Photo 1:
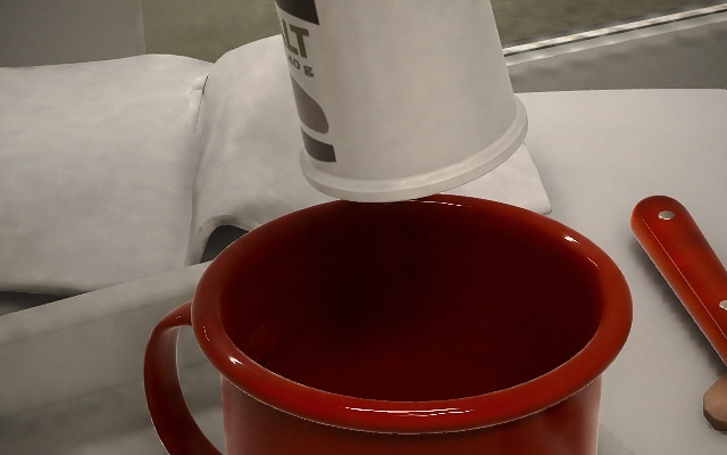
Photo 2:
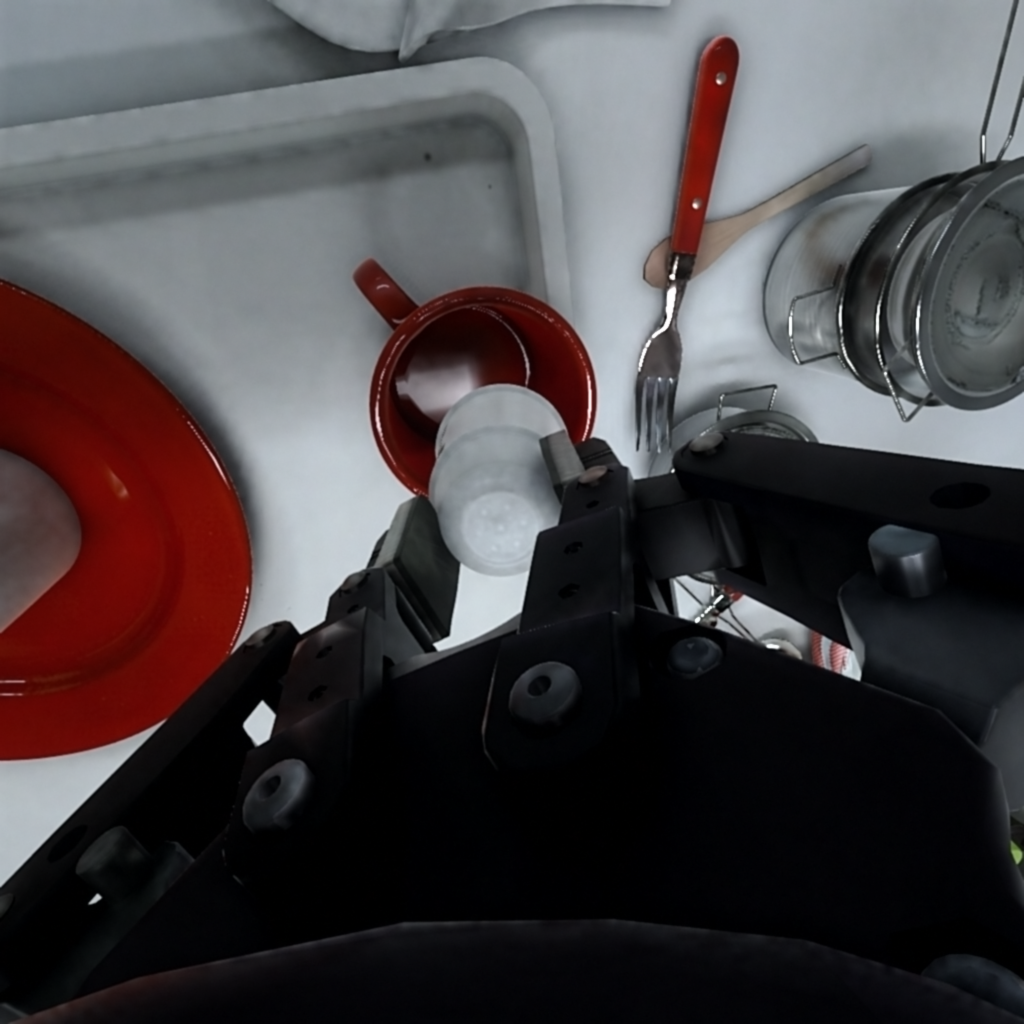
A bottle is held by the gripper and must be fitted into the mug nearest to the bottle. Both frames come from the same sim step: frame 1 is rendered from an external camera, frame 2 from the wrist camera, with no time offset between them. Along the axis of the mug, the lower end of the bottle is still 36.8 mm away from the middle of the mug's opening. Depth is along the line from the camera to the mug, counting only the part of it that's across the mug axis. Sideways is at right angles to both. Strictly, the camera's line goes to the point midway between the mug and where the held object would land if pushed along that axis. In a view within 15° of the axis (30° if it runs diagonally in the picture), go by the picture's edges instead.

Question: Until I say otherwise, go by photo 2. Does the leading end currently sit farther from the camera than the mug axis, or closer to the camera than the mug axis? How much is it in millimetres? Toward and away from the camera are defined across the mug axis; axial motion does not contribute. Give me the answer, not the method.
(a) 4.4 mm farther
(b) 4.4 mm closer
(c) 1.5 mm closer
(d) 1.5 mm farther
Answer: a
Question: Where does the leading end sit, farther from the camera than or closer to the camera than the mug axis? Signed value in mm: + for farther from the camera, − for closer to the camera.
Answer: 4.4
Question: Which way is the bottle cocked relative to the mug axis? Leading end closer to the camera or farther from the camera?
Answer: Farther
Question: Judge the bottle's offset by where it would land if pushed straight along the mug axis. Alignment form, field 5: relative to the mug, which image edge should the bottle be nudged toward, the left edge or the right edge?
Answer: Right edge
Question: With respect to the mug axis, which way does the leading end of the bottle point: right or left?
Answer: Right
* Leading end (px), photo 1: (414, 145)
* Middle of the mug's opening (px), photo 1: (413, 292)
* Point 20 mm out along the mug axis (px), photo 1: (410, 207)
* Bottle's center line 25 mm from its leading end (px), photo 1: (388, 30)
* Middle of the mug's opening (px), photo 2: (488, 410)
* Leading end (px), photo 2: (502, 451)
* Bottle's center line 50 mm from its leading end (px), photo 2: (501, 499)
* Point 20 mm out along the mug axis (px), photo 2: (496, 423)
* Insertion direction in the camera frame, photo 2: [-0.18, -0.39, 0.90]
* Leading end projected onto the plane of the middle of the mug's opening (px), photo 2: (487, 424)
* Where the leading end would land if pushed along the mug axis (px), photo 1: (418, 305)
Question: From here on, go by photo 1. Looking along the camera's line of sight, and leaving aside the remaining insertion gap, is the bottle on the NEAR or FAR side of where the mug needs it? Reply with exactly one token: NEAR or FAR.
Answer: NEAR
